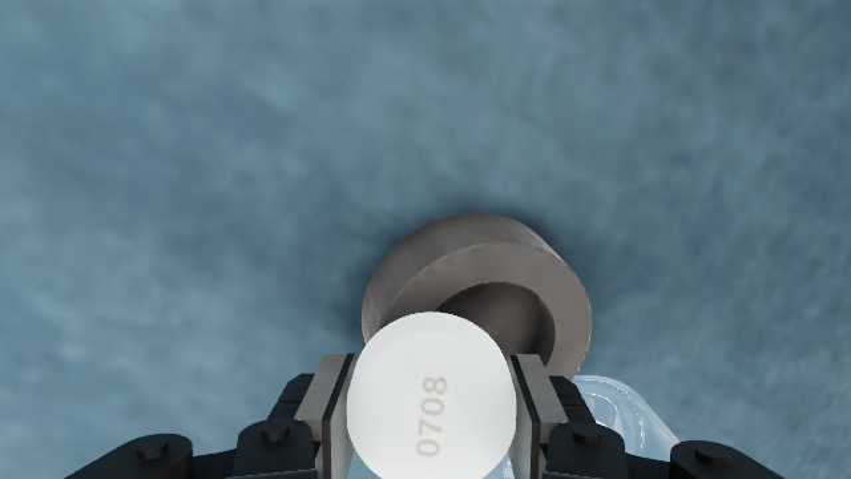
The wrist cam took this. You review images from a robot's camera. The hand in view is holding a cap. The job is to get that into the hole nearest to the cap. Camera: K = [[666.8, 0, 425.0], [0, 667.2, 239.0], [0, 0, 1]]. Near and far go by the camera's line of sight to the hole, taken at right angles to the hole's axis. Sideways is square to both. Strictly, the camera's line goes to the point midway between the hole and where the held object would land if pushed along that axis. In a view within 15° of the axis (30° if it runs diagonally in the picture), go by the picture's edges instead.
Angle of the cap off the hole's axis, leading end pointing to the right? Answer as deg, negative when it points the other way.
8

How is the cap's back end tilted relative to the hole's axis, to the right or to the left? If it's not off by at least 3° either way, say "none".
Left

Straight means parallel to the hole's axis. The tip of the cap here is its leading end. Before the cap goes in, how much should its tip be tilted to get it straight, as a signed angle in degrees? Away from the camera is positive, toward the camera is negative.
-17°

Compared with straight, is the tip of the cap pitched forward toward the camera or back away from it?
The tip is pitched back away from the camera.

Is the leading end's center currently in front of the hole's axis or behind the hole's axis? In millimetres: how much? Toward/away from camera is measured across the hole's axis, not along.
7.0 mm in front

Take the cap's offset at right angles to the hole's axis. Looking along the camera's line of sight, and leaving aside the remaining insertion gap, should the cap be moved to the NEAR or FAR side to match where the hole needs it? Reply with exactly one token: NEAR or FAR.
FAR

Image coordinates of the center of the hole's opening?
(486, 347)

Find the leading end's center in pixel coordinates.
(431, 384)

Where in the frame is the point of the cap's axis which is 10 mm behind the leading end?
(431, 403)

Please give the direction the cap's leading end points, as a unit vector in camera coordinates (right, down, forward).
[0.01, -0.19, 0.98]

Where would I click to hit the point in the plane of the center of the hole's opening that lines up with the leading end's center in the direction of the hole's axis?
(419, 356)
